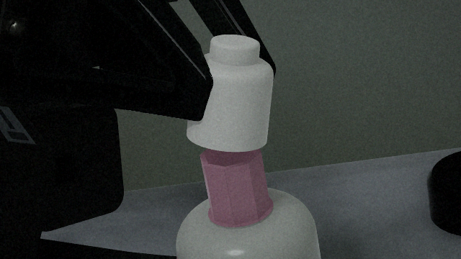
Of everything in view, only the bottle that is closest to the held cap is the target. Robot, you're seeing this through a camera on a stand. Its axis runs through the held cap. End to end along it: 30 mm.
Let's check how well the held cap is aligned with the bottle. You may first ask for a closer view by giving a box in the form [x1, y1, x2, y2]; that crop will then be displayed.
[140, 10, 330, 200]
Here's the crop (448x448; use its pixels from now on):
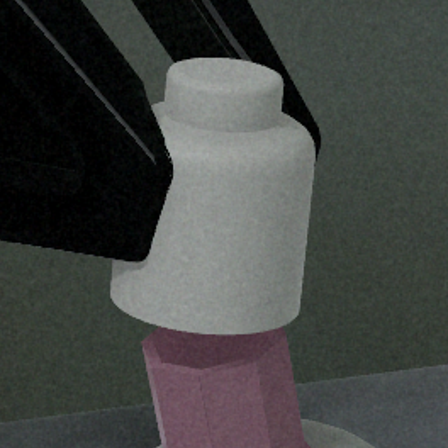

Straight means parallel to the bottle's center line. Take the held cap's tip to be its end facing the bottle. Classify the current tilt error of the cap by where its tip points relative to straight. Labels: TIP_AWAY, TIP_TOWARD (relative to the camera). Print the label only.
TIP_TOWARD

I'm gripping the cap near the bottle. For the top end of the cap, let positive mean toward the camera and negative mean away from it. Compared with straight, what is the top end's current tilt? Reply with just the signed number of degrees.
-6

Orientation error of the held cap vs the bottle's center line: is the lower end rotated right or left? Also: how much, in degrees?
left, 15 deg

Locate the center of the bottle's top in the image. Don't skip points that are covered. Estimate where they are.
(212, 337)

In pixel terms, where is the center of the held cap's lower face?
(204, 300)

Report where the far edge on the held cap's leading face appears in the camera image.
(196, 267)

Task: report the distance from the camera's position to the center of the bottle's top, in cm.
34.3 cm

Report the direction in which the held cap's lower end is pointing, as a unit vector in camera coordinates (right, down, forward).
[-0.09, 0.94, 0.34]

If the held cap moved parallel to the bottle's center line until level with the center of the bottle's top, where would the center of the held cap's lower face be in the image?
(211, 336)

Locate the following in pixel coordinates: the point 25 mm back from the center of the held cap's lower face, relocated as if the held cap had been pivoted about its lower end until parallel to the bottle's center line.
(171, 117)
